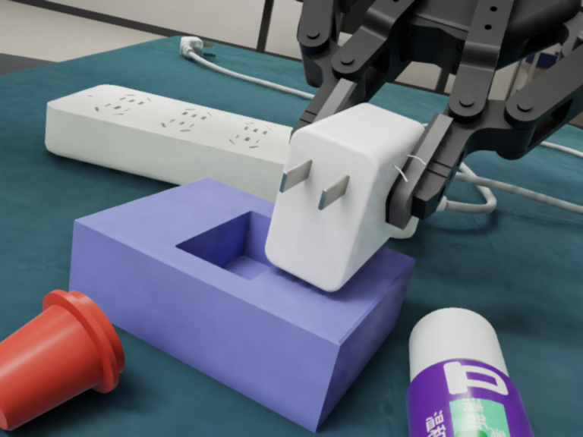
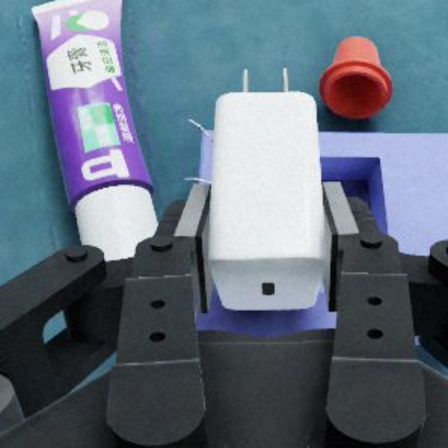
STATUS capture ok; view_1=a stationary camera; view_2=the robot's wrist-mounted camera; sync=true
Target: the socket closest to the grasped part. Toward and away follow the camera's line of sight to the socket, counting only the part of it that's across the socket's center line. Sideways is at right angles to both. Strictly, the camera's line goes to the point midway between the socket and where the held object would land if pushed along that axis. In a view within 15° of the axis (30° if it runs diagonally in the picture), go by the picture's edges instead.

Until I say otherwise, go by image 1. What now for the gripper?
Tilt the grasped part's top 5 degrees away from the viewer, pivoting on its leading end. Shift the grasped part 29.3 mm to the left and 3.2 mm away from the viewer. Then guide it straight in.
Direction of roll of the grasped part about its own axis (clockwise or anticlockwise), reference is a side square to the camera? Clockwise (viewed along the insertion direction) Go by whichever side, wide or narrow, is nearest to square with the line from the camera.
clockwise
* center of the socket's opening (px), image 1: [250, 241]
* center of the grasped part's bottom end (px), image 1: [329, 251]
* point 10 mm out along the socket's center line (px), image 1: [255, 216]
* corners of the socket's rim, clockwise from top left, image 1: [173, 246], [251, 210], [316, 236], [249, 280]
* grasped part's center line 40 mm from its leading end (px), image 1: [360, 151]
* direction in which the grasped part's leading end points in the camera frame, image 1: [-0.22, 0.86, 0.46]
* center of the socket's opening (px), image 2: [345, 221]
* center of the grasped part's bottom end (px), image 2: [268, 239]
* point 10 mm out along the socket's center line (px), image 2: [350, 211]
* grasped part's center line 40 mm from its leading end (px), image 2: [266, 184]
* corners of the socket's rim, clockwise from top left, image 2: [299, 156], [379, 156], [393, 289], [305, 293]
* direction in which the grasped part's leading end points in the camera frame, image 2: [0.00, 0.59, 0.81]
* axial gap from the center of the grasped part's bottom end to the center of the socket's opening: 4.8 mm
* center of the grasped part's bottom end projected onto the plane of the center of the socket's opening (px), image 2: [267, 243]
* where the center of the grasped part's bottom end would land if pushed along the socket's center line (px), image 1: [326, 262]
